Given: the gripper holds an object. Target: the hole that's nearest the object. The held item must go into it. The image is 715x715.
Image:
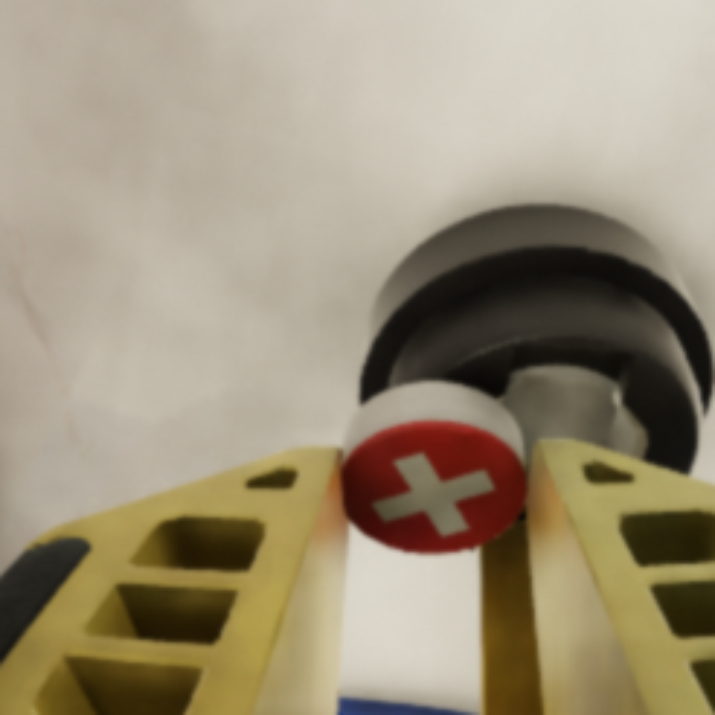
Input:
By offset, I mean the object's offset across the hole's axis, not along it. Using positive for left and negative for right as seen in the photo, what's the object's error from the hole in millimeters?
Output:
+15.0 mm
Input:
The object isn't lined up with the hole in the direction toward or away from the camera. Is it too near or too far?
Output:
Too near
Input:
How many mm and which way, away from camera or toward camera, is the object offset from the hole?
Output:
7.1 mm toward the camera.
